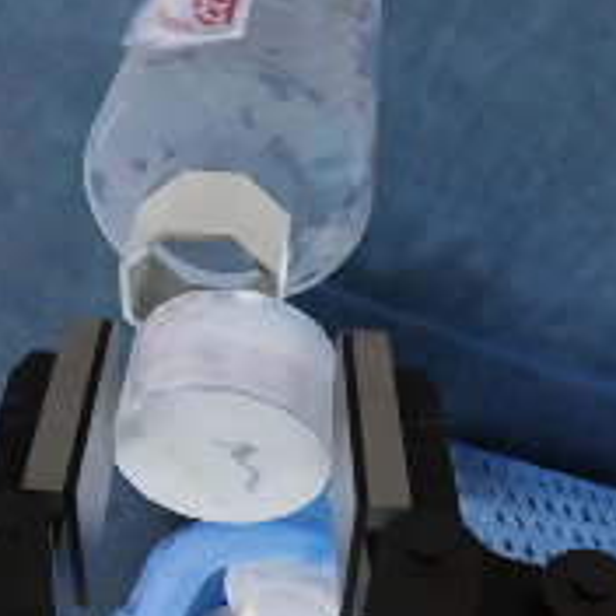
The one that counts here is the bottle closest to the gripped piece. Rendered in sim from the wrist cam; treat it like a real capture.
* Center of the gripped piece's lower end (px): [236, 358]
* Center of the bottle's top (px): [197, 298]
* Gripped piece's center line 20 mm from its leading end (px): [220, 456]
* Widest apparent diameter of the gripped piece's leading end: 204 px
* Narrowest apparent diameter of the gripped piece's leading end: 137 px
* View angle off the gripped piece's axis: 47.8°
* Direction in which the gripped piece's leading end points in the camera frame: [0.07, -0.64, 0.77]
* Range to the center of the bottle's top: 17.8 cm
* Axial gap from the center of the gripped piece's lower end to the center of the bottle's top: 5.0 mm
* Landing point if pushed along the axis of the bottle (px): [239, 338]

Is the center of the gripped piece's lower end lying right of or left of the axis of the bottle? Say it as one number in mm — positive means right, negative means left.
8.0

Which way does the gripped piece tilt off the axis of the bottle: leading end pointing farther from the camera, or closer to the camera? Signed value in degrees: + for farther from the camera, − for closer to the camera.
-6.1

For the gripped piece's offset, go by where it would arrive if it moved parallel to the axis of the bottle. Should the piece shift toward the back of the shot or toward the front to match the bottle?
Toward the front
